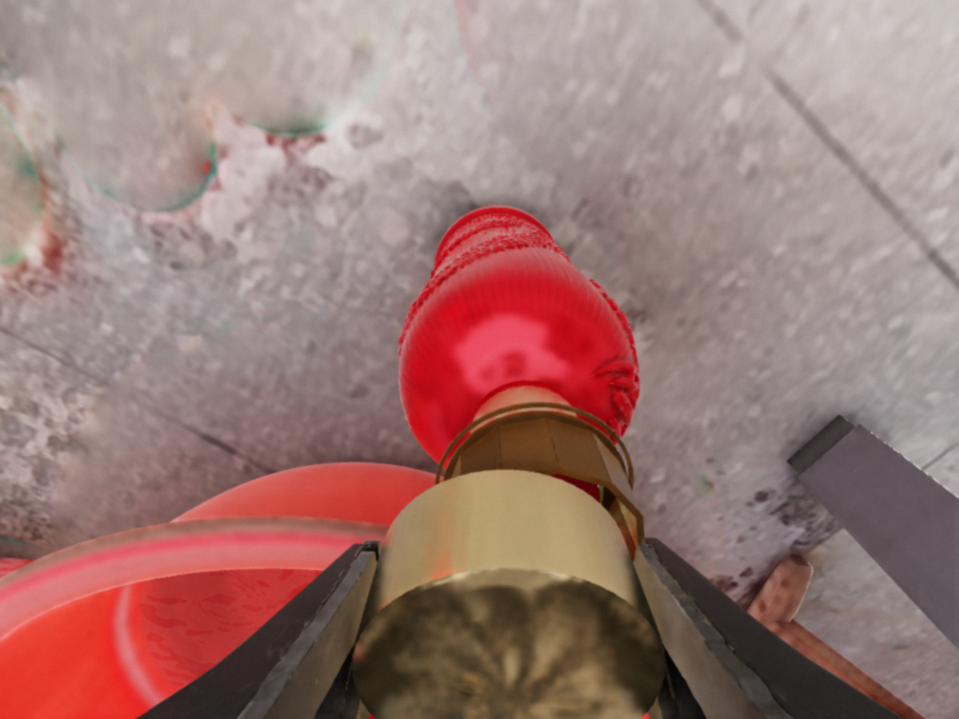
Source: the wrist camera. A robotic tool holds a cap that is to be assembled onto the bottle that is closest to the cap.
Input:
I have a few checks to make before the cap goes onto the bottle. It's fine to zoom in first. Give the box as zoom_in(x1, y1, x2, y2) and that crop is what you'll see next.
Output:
zoom_in(270, 199, 790, 719)
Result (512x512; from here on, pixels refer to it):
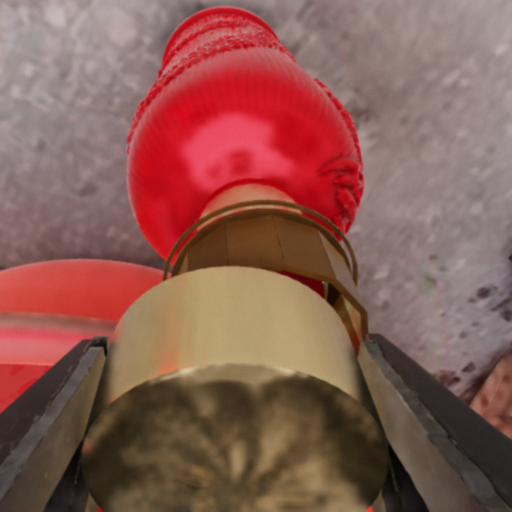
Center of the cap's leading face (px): (229, 361)
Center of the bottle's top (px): (271, 346)
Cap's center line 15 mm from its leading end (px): (232, 432)
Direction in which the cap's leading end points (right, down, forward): [0.01, -0.42, 0.91]
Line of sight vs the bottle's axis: 47°
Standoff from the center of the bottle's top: 5 mm
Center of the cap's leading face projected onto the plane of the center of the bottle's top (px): (228, 341)
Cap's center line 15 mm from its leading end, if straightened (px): (234, 432)
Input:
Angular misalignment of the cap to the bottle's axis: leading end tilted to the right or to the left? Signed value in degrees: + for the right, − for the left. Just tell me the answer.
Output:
+1
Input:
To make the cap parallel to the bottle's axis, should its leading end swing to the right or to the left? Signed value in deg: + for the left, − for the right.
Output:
+1
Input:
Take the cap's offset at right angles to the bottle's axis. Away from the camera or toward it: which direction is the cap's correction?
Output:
Away from the camera.
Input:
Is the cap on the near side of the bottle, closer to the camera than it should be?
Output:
Yes
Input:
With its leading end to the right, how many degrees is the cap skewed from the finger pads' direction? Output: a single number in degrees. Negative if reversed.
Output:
-1
